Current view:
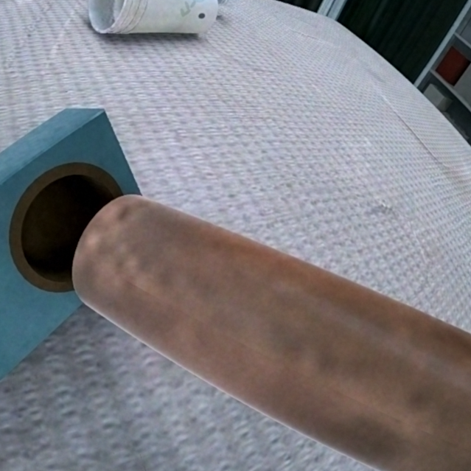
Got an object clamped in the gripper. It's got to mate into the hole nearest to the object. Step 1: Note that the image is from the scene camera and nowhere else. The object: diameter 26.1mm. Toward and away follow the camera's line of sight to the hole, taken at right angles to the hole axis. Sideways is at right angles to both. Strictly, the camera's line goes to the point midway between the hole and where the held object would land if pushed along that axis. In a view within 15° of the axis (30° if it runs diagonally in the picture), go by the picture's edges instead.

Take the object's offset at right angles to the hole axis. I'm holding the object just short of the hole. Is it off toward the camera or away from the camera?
It's off away from the camera.
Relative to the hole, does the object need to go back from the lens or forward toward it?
Forward toward the lens, 3.5 mm.
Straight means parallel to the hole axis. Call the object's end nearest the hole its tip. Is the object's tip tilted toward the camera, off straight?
Yes.
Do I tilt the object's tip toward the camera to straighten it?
No.
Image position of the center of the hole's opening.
[73, 230]
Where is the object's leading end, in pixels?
[117, 251]
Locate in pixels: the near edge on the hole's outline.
[29, 204]
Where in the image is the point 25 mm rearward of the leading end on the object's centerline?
[217, 303]
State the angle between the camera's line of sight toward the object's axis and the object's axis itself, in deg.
54
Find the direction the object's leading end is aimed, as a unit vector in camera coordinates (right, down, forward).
[-0.78, -0.35, 0.52]
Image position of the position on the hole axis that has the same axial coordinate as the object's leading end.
[104, 248]
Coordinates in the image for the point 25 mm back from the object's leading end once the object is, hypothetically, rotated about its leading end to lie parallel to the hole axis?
[205, 300]
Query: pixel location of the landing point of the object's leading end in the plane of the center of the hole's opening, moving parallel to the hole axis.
[84, 233]
